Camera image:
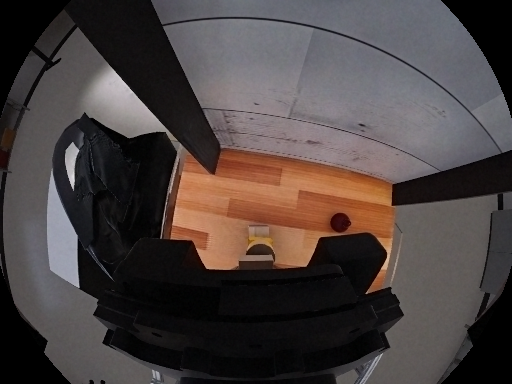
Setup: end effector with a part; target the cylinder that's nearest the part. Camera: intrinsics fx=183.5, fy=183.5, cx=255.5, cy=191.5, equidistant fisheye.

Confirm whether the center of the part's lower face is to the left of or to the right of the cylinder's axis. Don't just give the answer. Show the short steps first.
Leading end at x=255, y=269, cylinder at x=260, y=258
Gap along the axis ≈ 13.5 mm
Pushed straight on, it lands at x=256, y=265
Its miss has a component of 4.7 px to the left
Scale that way ≈ 1.01 px/mm
Offset = 4.7 / 1.01 = 4.7 mm
Final answer: left
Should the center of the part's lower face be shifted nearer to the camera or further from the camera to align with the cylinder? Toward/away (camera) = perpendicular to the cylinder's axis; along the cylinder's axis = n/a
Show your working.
Leading end at x=255, y=269, cylinder at x=260, y=258
Gap along the axis ≈ 13.5 mm
Pushed straight on, it lands at x=256, y=265
Its miss has a component of 7.0 px further from the camera
Scale that way ≈ 0.95 px/mm
Offset = 7.0 / 0.95 = 7.4 mm
Final answer: nearer
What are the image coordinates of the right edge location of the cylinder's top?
x=275, y=257
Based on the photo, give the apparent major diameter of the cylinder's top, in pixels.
31
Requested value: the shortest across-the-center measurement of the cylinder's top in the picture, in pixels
29
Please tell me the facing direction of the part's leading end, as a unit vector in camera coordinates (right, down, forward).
[-0.02, 0.00, 1.00]
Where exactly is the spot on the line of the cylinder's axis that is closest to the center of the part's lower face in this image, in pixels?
x=260, y=261
